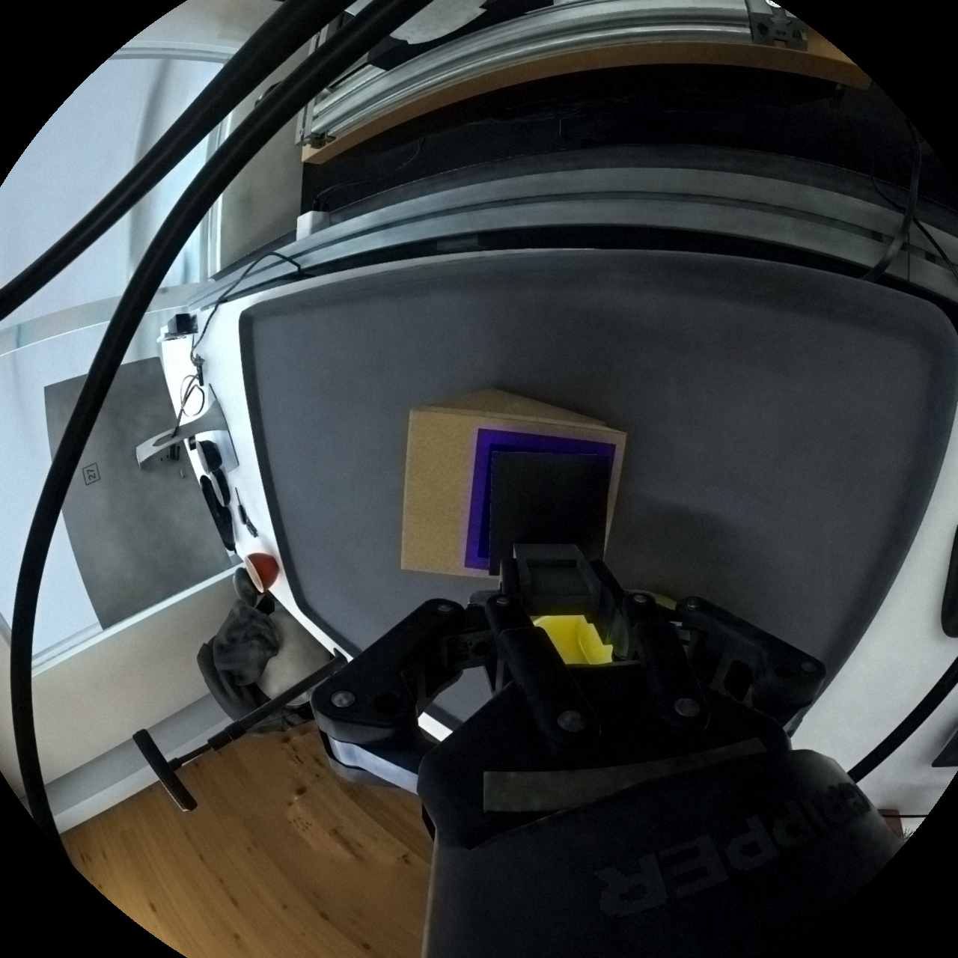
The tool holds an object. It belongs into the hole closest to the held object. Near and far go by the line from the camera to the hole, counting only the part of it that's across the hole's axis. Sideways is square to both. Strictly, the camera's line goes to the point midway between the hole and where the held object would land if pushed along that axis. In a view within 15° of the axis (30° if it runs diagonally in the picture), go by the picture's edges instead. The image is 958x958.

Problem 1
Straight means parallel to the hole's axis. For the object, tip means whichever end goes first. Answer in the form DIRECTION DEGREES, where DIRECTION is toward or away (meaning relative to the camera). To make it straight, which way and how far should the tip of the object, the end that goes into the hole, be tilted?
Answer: toward 4
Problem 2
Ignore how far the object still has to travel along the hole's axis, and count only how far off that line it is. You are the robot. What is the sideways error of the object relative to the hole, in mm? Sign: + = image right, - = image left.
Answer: +2.6 mm
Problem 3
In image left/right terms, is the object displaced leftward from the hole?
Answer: No
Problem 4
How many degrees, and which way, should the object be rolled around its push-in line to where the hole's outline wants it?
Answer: 5° clockwise.
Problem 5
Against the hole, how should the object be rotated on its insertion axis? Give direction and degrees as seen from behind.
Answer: Clockwise 5°
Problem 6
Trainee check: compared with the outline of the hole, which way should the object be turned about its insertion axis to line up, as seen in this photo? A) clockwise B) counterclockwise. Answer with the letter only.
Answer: A
